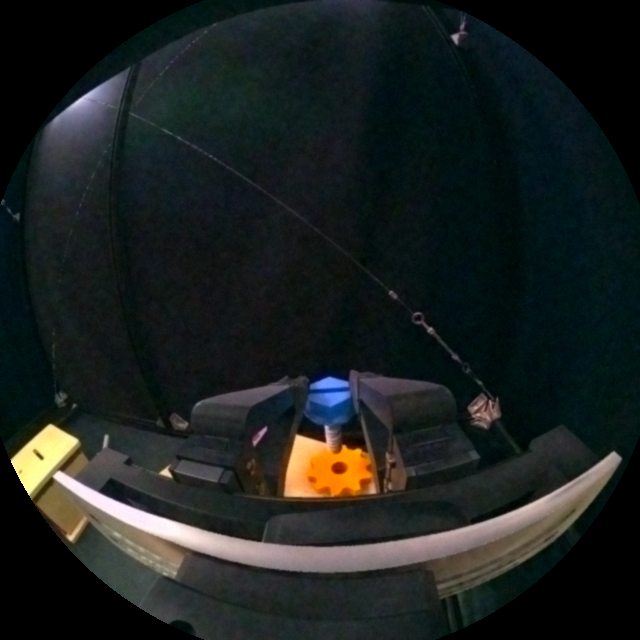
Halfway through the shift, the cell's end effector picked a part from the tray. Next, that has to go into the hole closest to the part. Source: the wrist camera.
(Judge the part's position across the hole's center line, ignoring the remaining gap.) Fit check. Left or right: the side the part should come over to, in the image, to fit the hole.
Right

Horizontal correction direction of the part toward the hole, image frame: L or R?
R

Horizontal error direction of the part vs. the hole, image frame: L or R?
L

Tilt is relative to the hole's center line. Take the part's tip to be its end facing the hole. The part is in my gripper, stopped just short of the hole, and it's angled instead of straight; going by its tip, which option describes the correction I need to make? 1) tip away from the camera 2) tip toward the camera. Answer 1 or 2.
2
